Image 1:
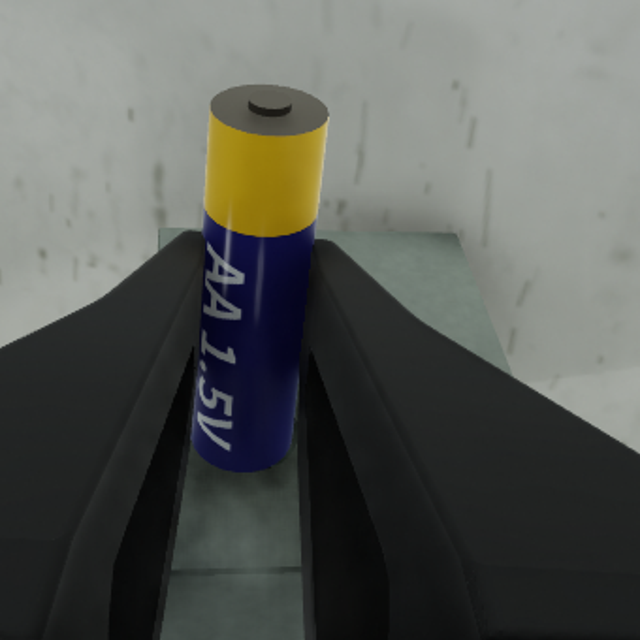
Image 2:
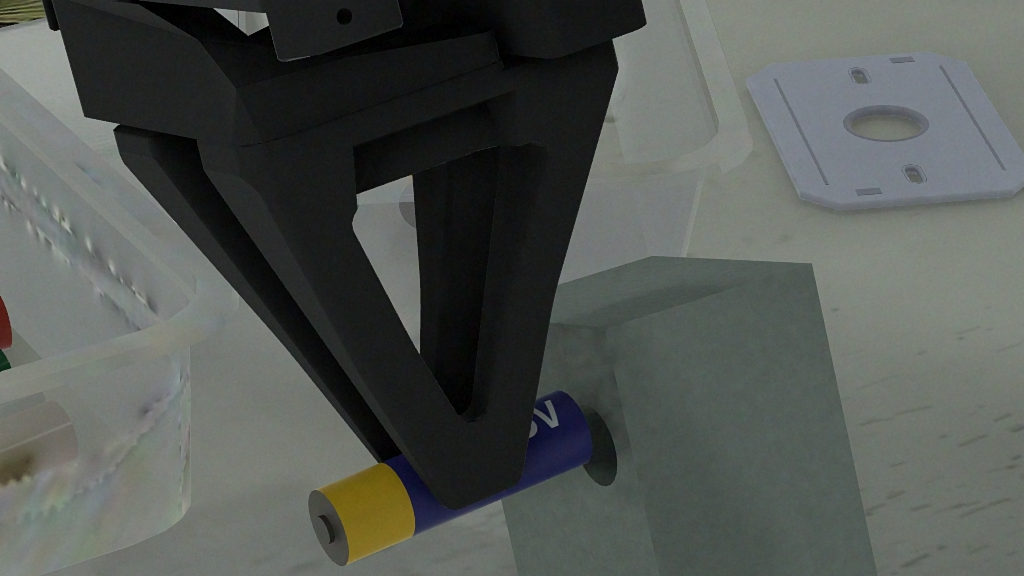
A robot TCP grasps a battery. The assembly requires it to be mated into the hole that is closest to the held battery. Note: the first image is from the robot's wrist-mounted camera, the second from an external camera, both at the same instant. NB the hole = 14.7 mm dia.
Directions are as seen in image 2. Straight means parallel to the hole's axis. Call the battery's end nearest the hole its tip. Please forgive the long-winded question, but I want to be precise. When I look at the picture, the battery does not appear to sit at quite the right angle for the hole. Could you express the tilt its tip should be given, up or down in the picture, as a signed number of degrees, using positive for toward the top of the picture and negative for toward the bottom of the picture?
-4°

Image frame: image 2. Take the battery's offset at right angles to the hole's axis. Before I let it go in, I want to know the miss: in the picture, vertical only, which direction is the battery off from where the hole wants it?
Up

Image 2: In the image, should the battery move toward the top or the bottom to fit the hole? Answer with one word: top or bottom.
bottom

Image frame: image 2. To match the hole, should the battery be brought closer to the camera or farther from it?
Farther

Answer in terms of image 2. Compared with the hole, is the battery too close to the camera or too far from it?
Too close
